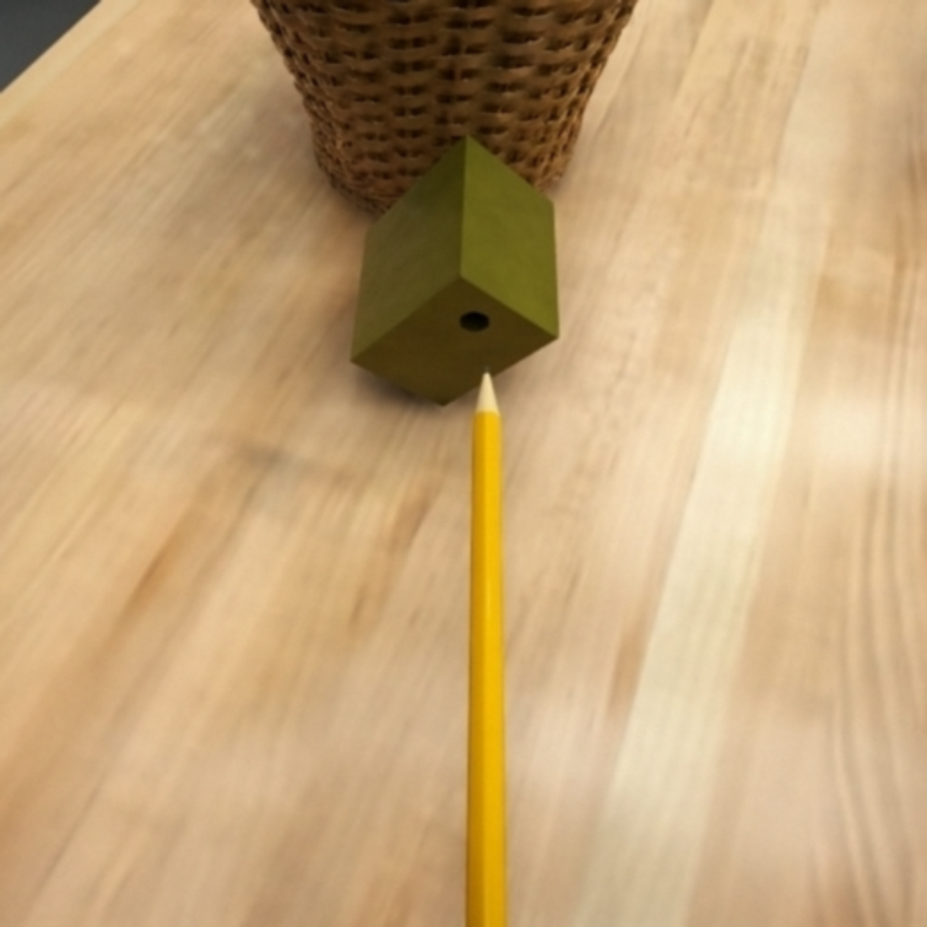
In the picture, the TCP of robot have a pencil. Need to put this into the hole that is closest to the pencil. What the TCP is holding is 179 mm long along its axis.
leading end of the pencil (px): (486,366)
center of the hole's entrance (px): (474,321)
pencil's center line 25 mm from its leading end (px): (486,441)
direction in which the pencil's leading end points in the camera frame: [0.02, -0.83, 0.55]
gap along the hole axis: 20.6 mm
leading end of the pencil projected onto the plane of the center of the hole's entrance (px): (487,307)
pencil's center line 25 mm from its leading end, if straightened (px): (485,446)
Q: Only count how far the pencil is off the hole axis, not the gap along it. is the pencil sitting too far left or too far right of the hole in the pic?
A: too far right
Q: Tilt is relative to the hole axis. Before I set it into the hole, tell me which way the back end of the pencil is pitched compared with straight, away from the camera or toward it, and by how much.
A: Toward the camera by 6°
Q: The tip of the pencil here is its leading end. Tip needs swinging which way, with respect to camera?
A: Toward the camera.
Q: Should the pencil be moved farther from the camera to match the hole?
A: Yes
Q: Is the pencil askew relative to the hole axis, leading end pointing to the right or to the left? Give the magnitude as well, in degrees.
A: 1° left
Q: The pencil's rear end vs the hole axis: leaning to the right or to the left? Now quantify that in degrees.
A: 1° right
